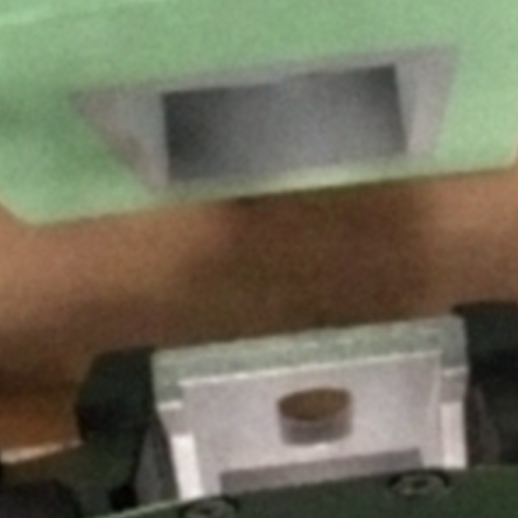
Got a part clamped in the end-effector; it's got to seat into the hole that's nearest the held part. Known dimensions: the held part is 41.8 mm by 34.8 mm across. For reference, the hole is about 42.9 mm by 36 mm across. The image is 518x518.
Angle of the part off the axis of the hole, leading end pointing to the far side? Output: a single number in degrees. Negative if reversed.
+15
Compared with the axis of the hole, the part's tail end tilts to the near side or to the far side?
Near side
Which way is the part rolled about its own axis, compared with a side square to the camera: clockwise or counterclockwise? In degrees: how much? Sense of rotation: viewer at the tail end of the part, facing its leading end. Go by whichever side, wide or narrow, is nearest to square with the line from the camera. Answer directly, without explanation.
0°
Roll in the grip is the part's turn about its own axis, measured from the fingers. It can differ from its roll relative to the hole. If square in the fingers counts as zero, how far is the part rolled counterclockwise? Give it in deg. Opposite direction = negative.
-1
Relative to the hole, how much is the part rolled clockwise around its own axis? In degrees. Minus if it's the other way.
+2
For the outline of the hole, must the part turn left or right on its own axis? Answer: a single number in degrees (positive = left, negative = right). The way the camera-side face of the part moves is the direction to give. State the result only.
+2
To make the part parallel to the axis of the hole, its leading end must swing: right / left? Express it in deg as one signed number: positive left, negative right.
-1
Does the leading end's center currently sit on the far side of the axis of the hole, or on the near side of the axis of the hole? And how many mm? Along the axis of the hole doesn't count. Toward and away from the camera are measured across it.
0.4 mm to the far side
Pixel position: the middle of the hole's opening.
(278, 130)
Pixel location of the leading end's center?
(310, 380)
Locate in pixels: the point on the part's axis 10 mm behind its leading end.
(320, 456)
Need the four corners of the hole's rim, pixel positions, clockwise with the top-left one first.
(108, 99), (423, 60), (411, 157), (169, 186)
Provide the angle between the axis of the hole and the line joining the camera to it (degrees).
73
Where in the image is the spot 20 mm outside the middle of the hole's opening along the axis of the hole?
(295, 280)
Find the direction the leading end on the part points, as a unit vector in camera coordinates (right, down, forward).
[-0.11, -0.95, 0.30]
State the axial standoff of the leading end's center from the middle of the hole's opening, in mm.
32.9
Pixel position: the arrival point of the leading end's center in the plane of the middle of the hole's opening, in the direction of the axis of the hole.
(282, 130)
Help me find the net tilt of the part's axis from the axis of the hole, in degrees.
15
